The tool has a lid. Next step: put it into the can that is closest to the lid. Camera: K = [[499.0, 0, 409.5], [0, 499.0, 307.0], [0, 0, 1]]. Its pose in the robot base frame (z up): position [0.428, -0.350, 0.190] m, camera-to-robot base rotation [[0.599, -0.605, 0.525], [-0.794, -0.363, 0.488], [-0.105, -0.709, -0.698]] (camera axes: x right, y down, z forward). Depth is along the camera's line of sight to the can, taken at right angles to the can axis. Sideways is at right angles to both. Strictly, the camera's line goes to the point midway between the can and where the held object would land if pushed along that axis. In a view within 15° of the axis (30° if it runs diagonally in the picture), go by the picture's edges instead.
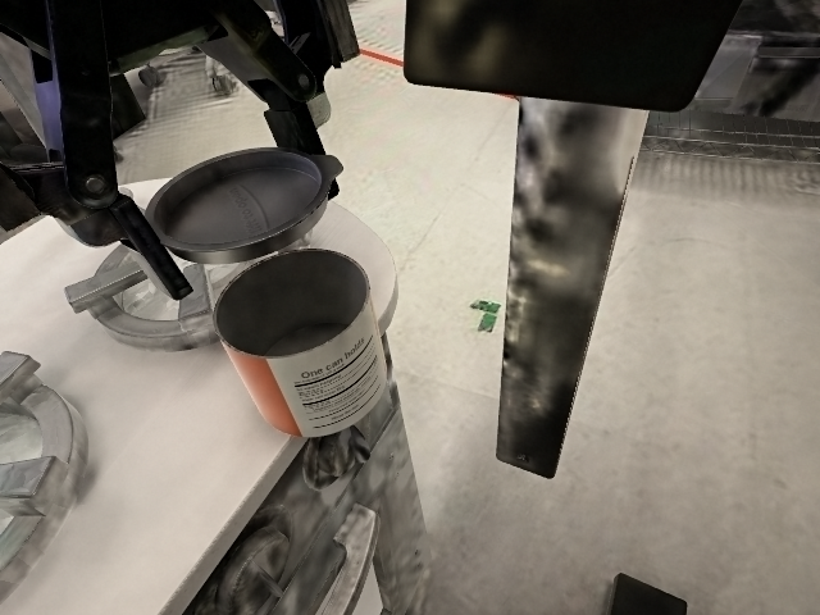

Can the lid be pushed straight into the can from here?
Not yet. Shift the lid 0.43 cm right and 1.00 cm closer to the camera. Then guide it straight in.
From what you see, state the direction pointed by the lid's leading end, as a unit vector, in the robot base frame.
[0.00, 0.01, -1.00]
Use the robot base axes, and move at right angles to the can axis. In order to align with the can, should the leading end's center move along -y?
yes
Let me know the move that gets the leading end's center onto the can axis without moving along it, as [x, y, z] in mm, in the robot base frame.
[-1.1, -10.8, 0.0]
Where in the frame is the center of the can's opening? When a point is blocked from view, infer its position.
(292,298)
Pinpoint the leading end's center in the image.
(246,211)
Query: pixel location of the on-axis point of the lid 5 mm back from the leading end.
(241,199)
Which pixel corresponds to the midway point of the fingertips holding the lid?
(262,250)
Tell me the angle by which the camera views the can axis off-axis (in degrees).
50°
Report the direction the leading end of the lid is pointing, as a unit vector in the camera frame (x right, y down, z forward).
[0.10, 0.70, 0.71]
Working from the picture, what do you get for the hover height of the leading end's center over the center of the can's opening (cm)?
3.81 cm
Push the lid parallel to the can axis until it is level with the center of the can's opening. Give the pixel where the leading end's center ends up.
(276,287)
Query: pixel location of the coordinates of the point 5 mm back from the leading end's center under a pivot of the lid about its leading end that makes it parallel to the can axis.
(241,199)
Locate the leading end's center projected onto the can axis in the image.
(263,221)
